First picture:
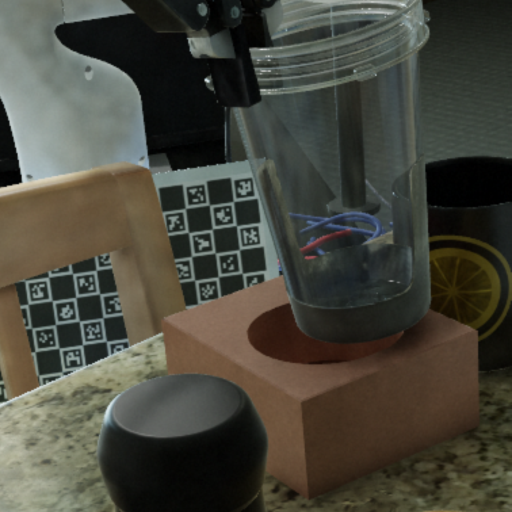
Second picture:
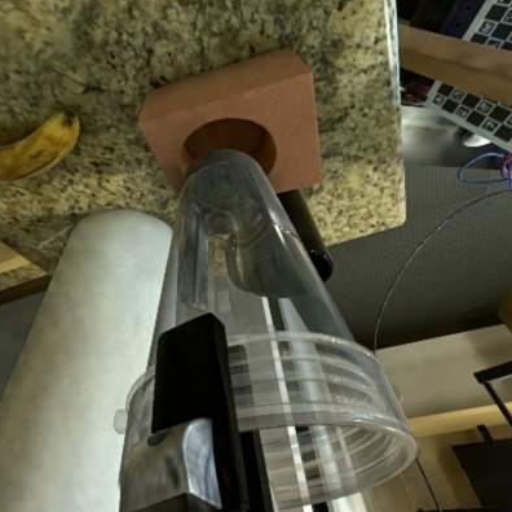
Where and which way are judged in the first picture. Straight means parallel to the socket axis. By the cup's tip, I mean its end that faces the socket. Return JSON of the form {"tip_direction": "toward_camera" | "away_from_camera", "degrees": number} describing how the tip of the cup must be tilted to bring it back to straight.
{"tip_direction": "toward_camera", "degrees": 2}
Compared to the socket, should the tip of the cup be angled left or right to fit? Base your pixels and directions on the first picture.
Left.
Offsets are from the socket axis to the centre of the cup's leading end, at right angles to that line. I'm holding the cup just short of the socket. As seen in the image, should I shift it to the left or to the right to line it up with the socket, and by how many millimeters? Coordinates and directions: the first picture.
To the left, 20.1 mm
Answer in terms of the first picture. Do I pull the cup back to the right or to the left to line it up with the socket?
left
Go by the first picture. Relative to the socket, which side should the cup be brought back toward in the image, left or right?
Left
